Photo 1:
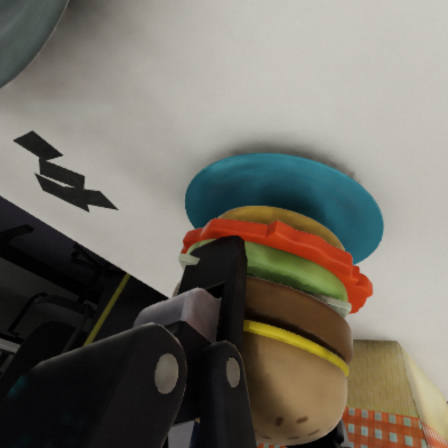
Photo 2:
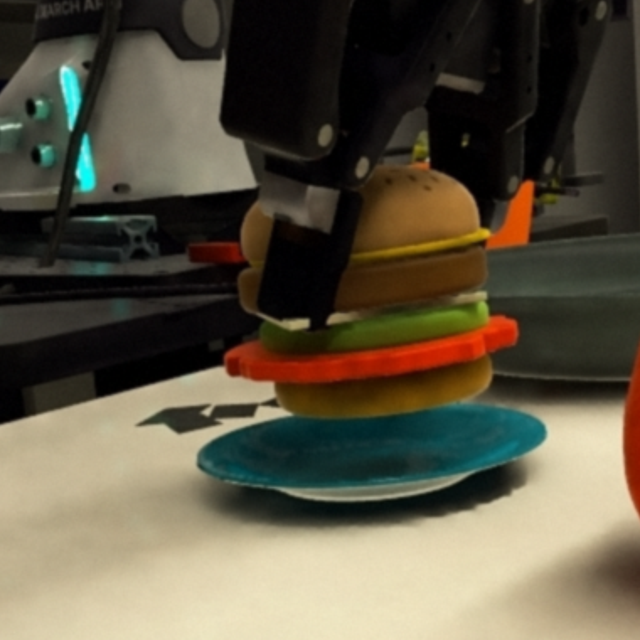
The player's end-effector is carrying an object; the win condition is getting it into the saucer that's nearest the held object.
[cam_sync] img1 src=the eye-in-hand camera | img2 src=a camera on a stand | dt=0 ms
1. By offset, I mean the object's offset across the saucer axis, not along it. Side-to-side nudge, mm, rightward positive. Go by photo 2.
-4.8 mm

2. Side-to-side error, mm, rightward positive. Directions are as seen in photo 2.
4.8 mm

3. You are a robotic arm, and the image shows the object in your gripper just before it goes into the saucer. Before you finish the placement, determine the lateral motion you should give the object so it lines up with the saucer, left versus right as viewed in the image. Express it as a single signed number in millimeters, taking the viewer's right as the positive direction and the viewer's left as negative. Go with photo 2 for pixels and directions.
-4.8 mm

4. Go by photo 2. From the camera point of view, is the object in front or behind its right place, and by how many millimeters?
Behind, 1.8 mm

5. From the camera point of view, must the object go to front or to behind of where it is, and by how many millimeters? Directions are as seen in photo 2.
To front, 1.8 mm
